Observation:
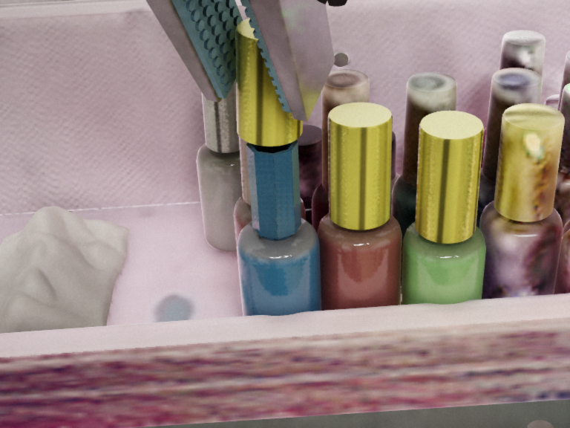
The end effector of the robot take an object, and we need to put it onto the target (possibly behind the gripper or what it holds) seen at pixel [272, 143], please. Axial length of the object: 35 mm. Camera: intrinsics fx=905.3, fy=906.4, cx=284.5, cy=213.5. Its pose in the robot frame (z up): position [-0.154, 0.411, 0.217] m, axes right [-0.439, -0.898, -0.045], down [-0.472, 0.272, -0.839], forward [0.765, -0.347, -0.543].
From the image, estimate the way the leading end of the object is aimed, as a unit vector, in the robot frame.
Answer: [0.03, 0.05, -1.00]

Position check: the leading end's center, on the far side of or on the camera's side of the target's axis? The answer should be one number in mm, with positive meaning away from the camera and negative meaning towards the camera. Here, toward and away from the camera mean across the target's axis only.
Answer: 4.1

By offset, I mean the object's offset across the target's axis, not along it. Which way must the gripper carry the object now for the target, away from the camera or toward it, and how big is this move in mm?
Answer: Toward the camera, 4.1 mm.

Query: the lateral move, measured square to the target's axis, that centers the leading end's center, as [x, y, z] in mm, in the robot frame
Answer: [-4.0, 1.2, 0.0]

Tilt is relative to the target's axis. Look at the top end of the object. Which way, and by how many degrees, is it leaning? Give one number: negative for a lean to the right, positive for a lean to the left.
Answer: -3.3°

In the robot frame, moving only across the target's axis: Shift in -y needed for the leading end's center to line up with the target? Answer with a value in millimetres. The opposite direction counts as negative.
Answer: -1.2

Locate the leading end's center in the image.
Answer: [269, 131]

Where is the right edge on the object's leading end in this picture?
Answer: [302, 131]

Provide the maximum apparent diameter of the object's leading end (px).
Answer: 65

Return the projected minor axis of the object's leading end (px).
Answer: 31

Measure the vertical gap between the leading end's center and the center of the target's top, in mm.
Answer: 2.1

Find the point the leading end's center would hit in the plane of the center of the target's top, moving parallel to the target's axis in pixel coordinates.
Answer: [270, 137]
